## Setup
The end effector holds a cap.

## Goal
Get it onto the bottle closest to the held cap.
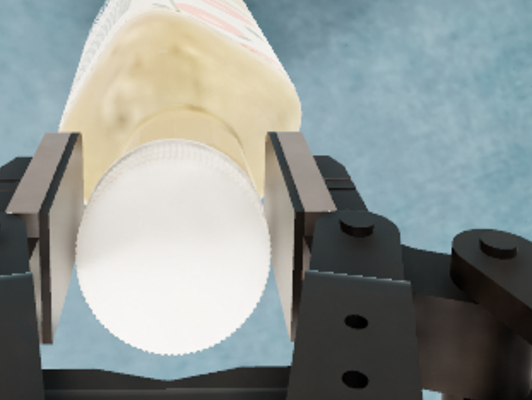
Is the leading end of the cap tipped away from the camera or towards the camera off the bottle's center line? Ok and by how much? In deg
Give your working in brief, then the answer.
If it were straight, the cap would be seen about 28° from end-on
It's seen about 13° from end-on
Its tail end leans 28 - 13 = 15° towards the camera, so its leading end points away from the camera
=> 15° away
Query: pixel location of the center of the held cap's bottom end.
(174, 230)
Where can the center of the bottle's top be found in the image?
(186, 209)
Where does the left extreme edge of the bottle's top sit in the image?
(112, 217)
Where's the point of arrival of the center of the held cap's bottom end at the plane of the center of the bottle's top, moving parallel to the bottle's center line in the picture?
(172, 210)
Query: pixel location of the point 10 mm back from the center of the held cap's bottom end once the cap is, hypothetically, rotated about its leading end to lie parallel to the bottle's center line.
(175, 255)
